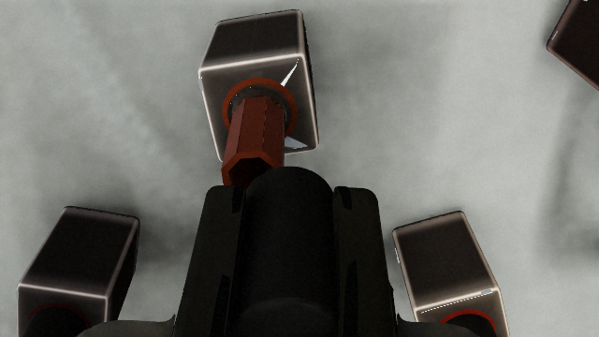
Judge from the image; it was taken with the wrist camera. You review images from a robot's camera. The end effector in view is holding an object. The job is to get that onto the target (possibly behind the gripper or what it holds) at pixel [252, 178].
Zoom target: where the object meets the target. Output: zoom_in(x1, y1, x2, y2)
zoom_in(200, 37, 500, 337)
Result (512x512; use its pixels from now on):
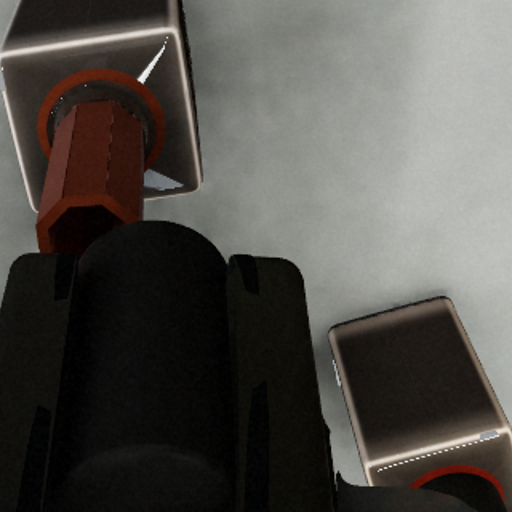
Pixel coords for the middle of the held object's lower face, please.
(152, 287)
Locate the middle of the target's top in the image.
(89, 240)
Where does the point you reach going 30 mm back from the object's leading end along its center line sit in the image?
(150, 487)
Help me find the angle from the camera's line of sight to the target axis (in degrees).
30°
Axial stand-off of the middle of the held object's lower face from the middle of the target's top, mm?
10.1 mm
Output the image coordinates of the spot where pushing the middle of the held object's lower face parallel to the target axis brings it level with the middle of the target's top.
(152, 241)
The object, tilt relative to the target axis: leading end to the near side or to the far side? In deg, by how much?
Near side, 1°
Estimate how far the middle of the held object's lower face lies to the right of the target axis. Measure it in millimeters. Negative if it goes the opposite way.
7.3
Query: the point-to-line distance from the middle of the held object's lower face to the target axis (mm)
7.3 mm
